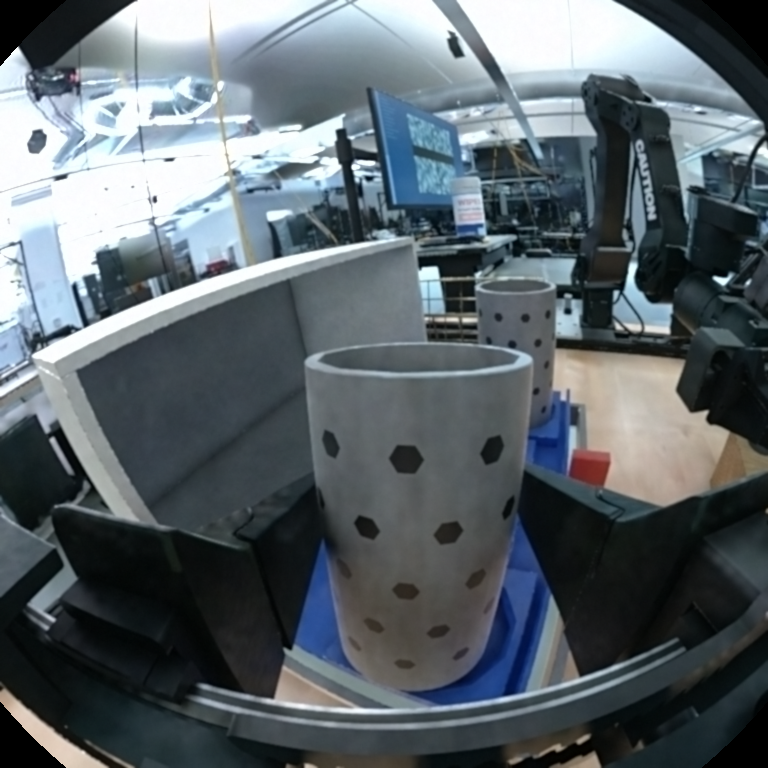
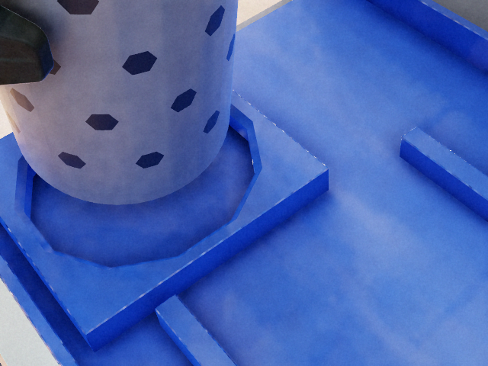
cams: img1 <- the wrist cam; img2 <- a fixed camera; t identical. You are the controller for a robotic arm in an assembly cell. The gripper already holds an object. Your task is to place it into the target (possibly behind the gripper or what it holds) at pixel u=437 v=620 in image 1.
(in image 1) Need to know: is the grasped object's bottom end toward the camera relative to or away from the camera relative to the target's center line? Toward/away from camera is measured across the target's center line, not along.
Toward
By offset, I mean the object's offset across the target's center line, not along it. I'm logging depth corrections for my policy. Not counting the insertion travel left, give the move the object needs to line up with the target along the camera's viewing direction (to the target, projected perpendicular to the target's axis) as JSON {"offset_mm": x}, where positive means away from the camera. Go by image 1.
{"offset_mm": 7.1}
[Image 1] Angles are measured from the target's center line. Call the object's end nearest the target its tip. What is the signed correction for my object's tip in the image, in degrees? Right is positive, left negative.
7.7°
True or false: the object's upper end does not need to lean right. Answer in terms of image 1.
true
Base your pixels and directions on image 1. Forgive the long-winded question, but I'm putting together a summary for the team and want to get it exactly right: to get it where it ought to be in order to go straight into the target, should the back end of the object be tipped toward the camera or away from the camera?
Toward
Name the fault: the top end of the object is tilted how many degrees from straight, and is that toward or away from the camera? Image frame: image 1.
12.5 degrees away from the camera
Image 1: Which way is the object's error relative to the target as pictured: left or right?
Left
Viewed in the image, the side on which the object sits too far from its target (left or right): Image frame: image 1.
Left
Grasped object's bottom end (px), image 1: x=414, y=630
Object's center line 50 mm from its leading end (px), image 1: x=417, y=539
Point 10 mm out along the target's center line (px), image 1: x=436, y=611
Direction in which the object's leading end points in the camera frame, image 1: [0.03, 0.98, 0.22]
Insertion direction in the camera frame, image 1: [0.15, 0.89, 0.43]
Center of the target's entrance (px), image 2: x=136, y=164
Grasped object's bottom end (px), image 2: x=123, y=110
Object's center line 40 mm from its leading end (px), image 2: x=108, y=9
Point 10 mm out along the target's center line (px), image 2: x=128, y=138
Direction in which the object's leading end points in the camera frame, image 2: [-0.06, 0.48, 0.88]
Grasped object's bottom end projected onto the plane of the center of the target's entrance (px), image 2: x=130, y=133
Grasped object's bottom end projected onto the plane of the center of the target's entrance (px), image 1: x=416, y=638
